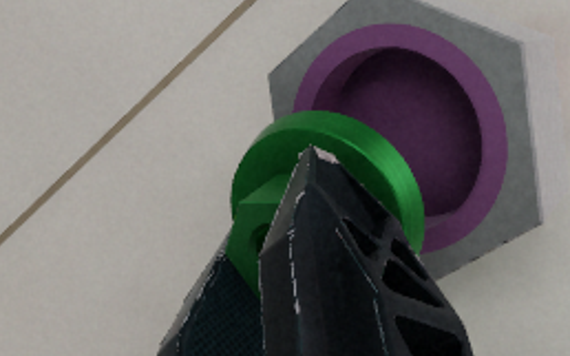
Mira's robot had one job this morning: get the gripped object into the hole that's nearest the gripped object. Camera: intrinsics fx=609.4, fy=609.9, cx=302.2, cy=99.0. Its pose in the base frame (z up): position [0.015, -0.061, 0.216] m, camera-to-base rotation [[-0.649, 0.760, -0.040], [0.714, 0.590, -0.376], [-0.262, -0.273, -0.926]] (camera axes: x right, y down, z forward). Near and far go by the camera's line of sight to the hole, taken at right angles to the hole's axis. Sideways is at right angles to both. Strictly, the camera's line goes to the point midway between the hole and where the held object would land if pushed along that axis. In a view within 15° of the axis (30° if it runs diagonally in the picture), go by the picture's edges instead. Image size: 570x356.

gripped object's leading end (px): (326, 206)
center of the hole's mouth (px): (388, 140)
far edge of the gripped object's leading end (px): (255, 239)
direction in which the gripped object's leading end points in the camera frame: [0.43, -0.23, 0.87]
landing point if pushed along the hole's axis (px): (370, 183)
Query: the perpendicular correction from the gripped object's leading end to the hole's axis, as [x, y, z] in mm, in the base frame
[-10.2, -2.2, 5.4]
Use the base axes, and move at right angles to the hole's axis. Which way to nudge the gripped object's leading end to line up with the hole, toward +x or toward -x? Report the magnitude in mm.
-x, 10 mm
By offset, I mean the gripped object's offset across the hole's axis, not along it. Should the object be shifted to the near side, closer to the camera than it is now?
Yes
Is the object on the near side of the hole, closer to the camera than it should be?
No
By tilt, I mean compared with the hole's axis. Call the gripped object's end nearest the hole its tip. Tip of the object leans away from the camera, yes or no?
Yes
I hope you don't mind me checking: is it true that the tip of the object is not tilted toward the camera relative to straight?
Yes
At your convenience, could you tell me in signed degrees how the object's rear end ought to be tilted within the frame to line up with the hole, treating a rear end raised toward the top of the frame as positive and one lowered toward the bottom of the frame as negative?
+9°
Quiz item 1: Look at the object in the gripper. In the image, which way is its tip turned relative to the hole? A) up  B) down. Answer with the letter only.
A
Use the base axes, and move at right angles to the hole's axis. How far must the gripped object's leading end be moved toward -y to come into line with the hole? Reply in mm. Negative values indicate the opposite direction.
+2
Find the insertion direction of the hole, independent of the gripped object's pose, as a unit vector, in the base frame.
[-0.47, 0.00, -0.88]
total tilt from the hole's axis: 9°
